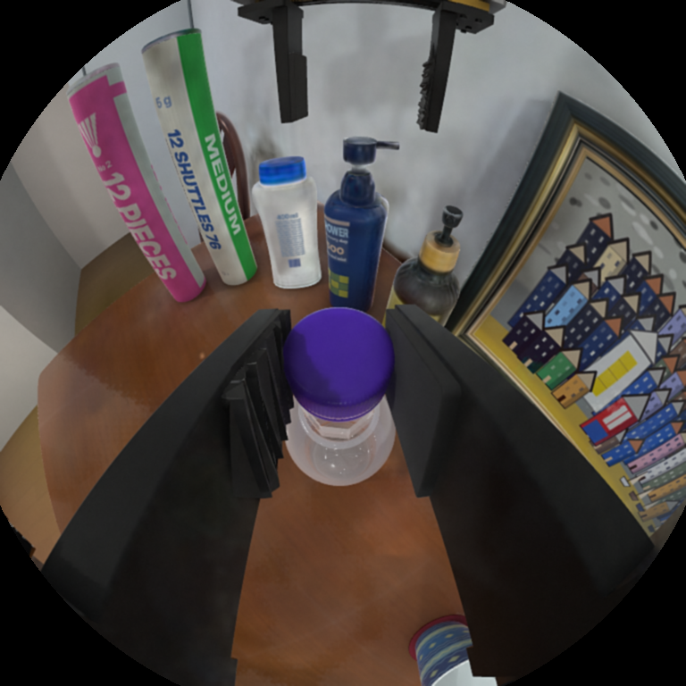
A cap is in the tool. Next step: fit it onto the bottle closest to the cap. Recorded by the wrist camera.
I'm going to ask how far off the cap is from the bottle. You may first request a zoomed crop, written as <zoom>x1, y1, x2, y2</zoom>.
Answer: <zoom>270, 310, 430, 470</zoom>
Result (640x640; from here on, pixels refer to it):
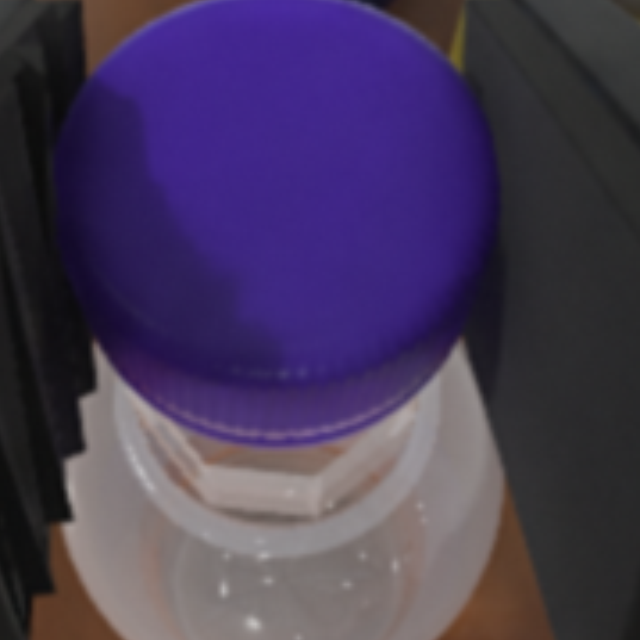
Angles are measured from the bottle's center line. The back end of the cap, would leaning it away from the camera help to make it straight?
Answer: No
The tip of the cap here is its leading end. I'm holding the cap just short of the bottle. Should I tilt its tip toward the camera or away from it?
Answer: Away from the camera.
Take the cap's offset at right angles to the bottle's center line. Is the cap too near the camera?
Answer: No
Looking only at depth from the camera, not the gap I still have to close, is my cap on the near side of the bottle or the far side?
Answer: It's on the far side.
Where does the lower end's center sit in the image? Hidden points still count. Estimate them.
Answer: (277, 265)
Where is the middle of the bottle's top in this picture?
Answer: (273, 347)
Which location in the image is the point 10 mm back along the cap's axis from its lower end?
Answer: (276, 205)
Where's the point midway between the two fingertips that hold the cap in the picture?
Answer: (273, 165)
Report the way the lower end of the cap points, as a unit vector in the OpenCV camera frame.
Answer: [-0.01, 0.53, 0.85]
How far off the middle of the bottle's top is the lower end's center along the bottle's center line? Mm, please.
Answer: 5 mm
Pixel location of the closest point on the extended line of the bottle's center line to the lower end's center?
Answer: (273, 327)
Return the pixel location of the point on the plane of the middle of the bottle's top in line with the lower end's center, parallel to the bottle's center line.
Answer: (277, 288)
